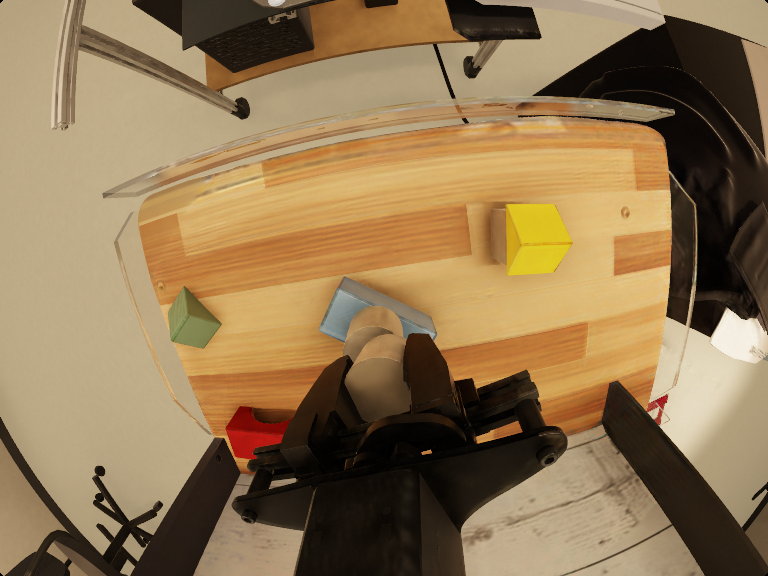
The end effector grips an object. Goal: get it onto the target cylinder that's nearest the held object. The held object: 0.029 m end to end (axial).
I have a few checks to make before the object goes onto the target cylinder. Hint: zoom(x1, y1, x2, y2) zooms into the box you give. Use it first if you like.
zoom(300, 270, 450, 420)
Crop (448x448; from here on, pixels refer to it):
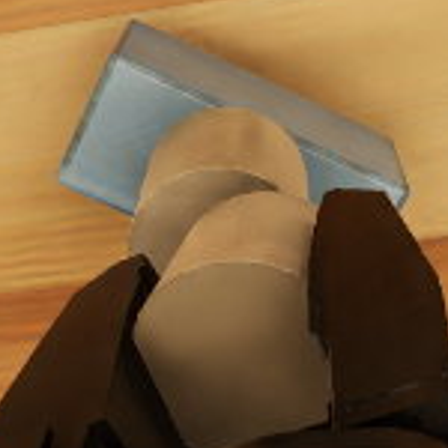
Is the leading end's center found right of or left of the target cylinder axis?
Right
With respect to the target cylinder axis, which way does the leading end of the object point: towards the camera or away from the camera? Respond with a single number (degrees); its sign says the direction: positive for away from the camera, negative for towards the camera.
7
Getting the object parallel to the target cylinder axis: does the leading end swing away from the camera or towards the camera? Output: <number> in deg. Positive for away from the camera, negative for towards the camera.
-7
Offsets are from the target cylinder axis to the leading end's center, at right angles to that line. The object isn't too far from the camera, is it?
Yes, it is.
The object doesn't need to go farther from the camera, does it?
No, it doesn't.
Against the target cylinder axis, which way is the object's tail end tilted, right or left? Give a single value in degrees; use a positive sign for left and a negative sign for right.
7
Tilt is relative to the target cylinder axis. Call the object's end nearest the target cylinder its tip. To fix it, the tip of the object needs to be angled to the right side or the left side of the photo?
It needs to be angled to the left side.
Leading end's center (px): (270, 281)
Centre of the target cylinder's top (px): (219, 254)
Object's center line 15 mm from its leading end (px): (257, 321)
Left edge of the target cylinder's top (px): (126, 249)
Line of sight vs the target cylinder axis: 27°
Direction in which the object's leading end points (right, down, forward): [0.14, -0.14, 0.98]
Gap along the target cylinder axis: 5.6 mm
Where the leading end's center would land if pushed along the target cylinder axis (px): (270, 264)
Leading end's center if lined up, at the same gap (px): (218, 271)
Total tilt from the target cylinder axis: 10°
